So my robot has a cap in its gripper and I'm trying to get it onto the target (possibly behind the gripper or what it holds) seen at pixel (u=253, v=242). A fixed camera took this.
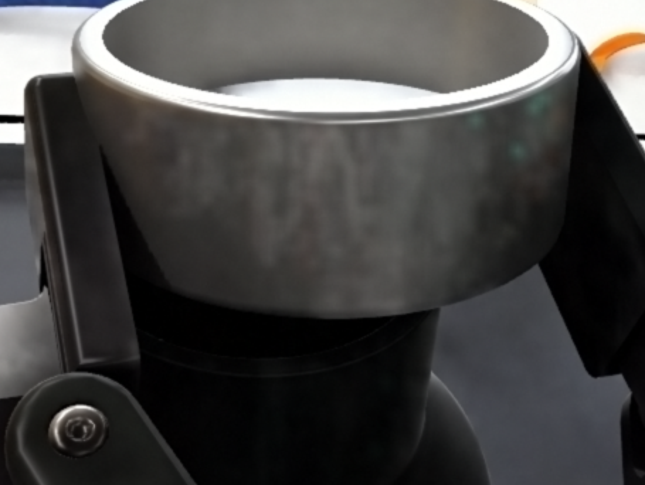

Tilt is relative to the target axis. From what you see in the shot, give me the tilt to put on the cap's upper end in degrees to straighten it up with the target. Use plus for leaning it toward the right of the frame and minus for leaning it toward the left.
3°
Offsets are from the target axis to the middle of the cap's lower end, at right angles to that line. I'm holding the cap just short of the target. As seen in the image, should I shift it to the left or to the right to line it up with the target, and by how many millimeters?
To the left, 8.0 mm
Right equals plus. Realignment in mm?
-8.0 mm
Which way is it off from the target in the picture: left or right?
Right
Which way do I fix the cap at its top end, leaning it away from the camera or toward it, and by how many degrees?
Toward the camera, 10°
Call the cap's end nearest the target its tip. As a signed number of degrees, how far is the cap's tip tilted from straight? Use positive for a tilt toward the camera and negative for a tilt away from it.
+10°
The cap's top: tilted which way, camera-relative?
Away from the camera.
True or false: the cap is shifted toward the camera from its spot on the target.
True
